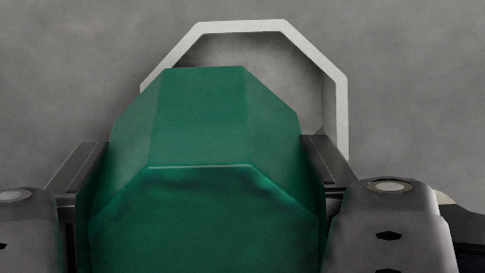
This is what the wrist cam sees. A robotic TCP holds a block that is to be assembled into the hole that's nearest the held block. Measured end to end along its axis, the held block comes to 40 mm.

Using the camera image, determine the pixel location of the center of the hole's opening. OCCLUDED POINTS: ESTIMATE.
(244,123)
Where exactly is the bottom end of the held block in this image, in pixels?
(207,149)
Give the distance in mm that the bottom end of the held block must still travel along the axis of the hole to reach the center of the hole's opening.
5.0 mm
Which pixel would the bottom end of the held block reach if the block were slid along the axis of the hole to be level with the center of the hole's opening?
(207,142)
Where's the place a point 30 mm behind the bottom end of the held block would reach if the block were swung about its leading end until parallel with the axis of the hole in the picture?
(205,203)
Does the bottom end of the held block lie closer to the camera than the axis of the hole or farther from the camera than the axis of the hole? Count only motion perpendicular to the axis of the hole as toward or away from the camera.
farther
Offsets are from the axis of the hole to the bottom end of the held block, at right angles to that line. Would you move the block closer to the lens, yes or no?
Yes
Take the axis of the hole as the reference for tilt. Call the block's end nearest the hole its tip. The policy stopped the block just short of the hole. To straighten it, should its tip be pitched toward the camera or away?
Its tip should be pitched away from the camera.
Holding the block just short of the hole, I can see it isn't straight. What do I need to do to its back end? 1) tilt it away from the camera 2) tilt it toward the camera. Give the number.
2
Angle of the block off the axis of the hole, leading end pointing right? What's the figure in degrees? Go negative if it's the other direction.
1
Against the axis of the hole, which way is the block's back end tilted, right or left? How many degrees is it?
left, 1 deg
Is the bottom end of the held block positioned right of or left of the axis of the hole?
left
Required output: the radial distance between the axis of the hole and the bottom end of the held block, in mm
8.8 mm
